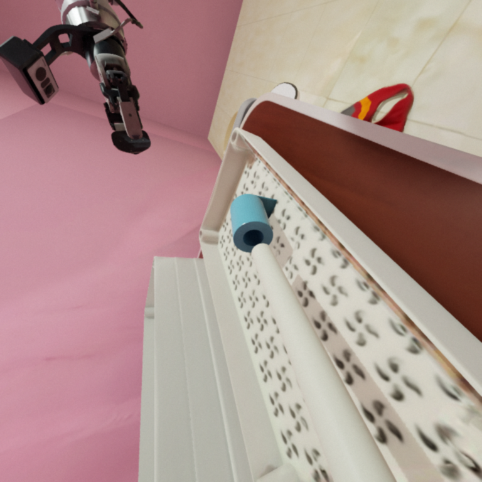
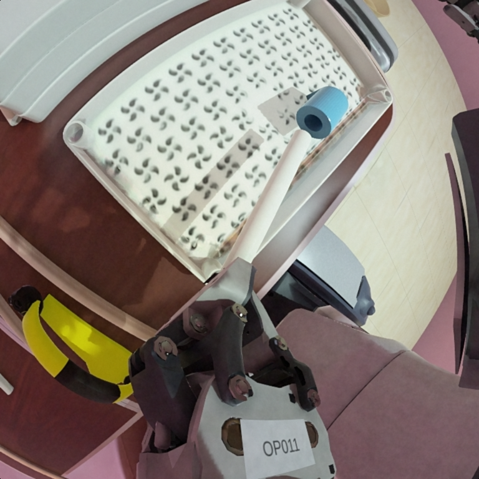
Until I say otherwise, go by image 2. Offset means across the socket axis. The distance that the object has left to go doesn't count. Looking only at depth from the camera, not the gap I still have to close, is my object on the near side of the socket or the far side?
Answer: It's on the far side.
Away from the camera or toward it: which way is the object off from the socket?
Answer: away
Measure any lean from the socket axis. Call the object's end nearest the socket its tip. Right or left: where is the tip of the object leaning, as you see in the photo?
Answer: left
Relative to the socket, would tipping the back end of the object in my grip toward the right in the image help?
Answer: No
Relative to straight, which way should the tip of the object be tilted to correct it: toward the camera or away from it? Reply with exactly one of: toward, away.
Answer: away
